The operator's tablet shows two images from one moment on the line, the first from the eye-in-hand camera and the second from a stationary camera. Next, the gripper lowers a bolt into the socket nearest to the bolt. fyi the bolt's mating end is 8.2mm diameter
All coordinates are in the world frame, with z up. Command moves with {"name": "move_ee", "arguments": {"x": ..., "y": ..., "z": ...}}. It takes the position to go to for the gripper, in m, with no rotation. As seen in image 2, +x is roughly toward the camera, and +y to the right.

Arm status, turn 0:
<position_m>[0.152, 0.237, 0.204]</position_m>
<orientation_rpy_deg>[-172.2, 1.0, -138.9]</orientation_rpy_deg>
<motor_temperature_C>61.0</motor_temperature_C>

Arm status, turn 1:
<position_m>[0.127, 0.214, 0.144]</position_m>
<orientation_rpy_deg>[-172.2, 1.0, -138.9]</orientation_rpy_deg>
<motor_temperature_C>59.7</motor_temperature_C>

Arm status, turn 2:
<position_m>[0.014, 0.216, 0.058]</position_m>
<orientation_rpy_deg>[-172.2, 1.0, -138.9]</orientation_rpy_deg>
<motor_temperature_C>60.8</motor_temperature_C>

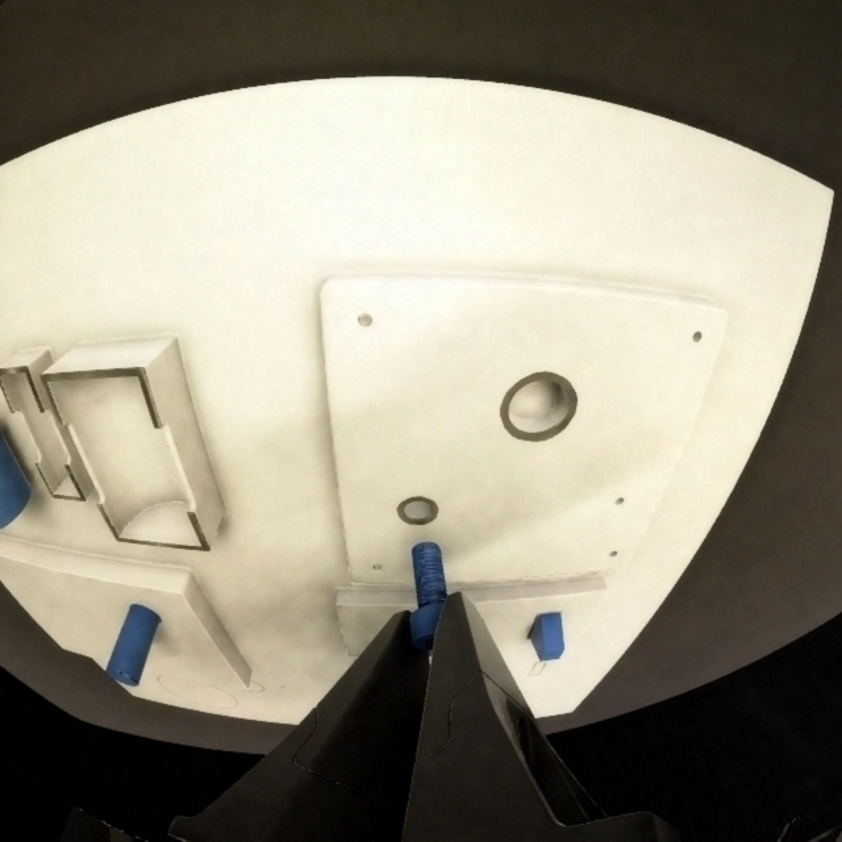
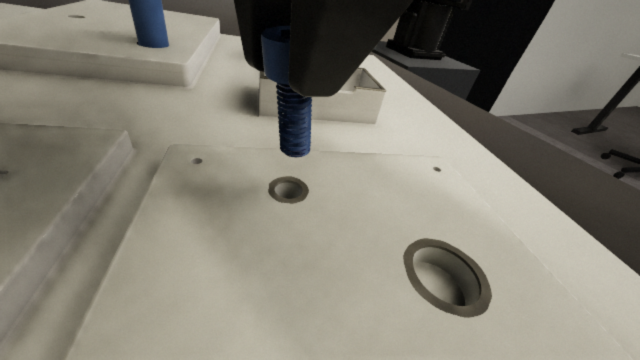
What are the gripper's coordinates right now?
[0.014, 0.216, 0.058]
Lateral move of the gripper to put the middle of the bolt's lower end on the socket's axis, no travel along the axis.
{"name": "move_ee", "arguments": {"x": 0.012, "y": 0.216, "z": 0.058}}
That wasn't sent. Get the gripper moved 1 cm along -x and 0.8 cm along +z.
{"name": "move_ee", "arguments": {"x": 0.004, "y": 0.216, "z": 0.066}}
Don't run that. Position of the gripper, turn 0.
[0.152, 0.237, 0.204]
